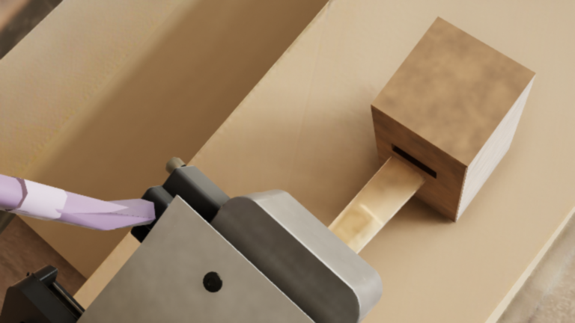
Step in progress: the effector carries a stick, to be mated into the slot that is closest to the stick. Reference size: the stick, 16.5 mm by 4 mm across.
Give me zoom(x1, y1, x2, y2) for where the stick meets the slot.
zoom(320, 130, 490, 300)
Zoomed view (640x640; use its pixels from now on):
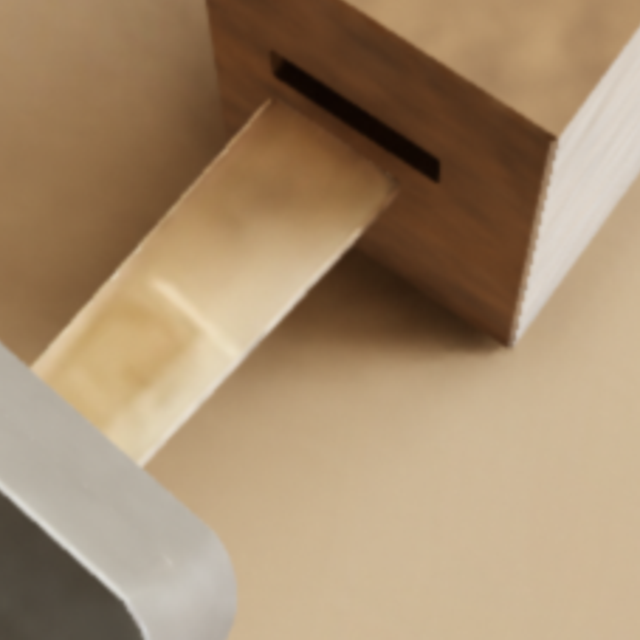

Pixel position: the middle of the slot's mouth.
x=354, y=116

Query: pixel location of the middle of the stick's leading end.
x=342, y=139

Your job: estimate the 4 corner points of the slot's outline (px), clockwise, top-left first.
x=268, y=47, x=441, y=160, x=439, y=185, x=271, y=74

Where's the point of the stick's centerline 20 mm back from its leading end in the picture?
x=218, y=279

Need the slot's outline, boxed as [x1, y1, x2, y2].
[268, 47, 441, 185]

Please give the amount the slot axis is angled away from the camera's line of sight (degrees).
76

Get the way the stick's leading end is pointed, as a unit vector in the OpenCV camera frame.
[0.67, -0.73, 0.11]

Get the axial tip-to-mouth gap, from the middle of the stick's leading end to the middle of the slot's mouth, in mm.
2.3

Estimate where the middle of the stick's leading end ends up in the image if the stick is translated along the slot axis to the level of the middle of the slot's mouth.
x=355, y=122

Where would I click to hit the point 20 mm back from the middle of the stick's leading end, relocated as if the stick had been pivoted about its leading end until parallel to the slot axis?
x=231, y=289

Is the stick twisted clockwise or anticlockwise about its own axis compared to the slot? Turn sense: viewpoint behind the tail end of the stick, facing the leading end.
Clockwise

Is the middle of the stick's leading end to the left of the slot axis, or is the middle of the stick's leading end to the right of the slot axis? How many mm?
0.5 mm right

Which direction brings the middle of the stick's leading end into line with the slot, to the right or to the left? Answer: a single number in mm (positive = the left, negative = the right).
0.5

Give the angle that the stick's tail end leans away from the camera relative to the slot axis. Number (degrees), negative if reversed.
1

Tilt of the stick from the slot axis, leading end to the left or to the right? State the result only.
Right

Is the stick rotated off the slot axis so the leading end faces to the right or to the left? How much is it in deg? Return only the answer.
5° right
